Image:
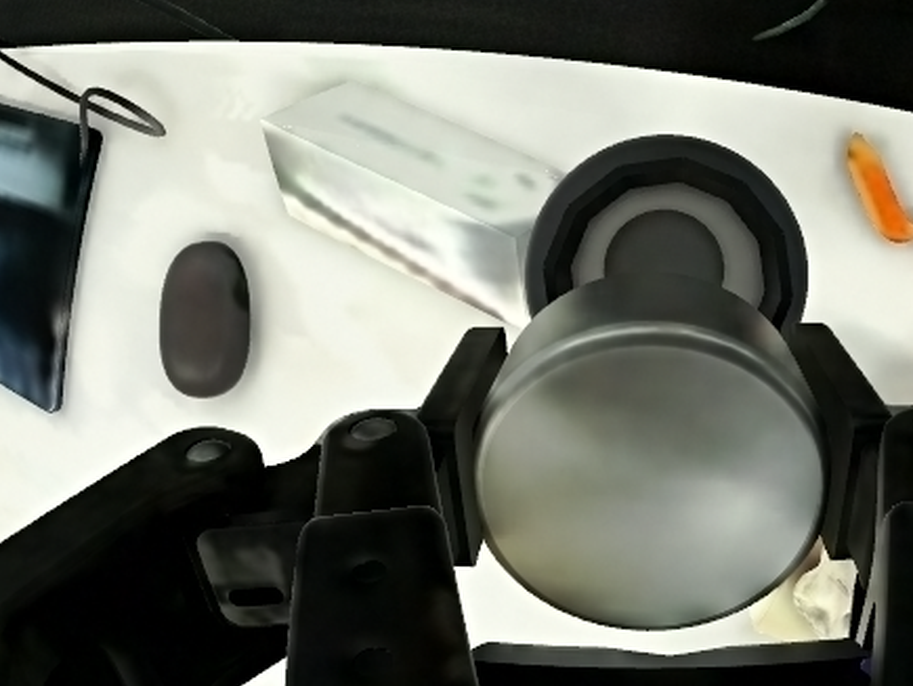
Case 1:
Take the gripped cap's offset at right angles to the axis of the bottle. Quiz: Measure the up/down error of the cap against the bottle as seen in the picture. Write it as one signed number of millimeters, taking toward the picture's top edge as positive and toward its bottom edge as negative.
-22.0 mm
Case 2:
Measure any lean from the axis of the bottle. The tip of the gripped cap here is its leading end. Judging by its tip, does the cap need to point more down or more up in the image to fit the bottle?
down
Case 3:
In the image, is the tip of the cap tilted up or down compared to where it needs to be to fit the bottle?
up
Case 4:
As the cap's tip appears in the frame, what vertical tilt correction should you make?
Tip tilted down
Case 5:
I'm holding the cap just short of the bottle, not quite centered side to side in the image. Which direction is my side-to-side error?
Leftward.
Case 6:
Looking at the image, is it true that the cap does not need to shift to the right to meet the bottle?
No
